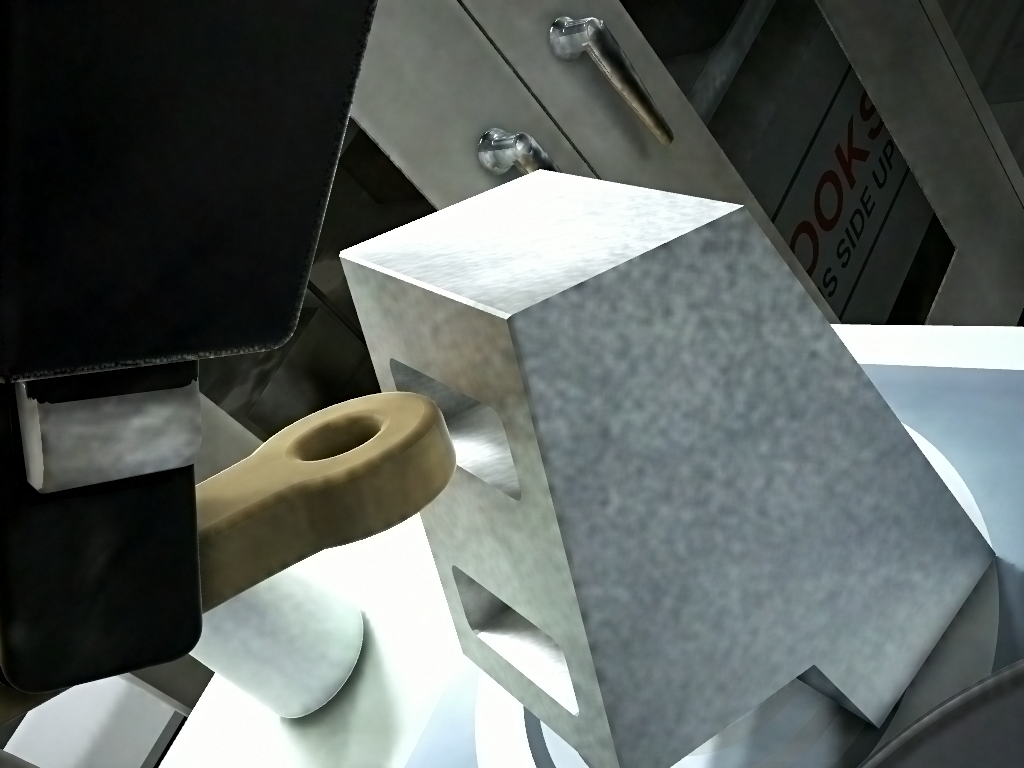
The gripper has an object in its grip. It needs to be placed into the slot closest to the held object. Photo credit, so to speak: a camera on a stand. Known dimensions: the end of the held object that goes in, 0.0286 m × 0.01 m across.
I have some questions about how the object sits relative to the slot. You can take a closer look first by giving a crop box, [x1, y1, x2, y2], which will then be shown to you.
[170, 190, 620, 640]
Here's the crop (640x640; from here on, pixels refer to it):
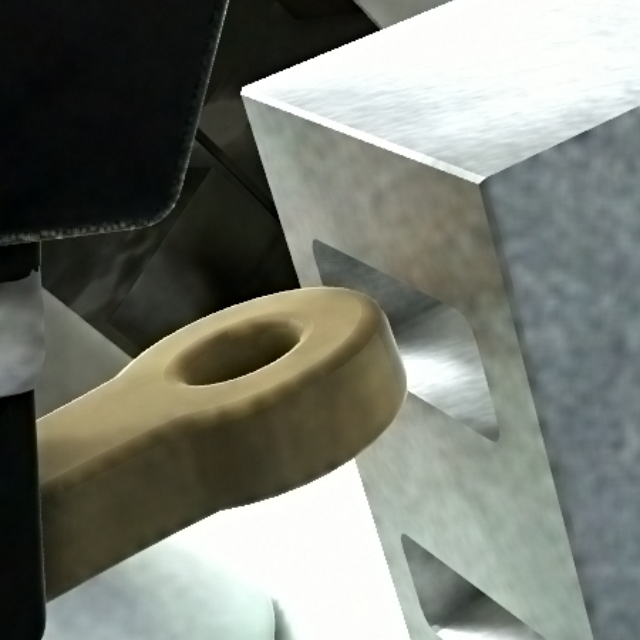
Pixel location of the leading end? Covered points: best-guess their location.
(379, 328)
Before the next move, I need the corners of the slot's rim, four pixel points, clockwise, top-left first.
(307, 234), (469, 316), (504, 448), (342, 351)
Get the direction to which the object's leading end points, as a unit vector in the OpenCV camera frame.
[0.80, -0.43, 0.42]
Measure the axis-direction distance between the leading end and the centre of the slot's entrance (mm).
3
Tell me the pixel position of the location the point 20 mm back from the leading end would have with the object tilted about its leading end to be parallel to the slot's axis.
(203, 416)
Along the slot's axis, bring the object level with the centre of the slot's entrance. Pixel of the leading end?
(401, 317)
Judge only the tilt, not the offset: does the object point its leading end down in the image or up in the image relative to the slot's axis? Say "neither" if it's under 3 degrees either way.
neither
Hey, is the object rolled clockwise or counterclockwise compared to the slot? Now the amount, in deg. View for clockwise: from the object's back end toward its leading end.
5 degrees counterclockwise
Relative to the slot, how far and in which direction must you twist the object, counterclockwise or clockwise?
Twist it 5° clockwise.
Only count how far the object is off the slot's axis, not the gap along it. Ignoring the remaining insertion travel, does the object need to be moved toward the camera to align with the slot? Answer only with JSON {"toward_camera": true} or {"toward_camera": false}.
{"toward_camera": false}
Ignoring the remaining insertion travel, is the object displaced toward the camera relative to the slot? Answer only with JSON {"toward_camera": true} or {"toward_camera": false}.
{"toward_camera": true}
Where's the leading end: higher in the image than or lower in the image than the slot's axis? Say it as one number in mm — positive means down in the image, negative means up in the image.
-2
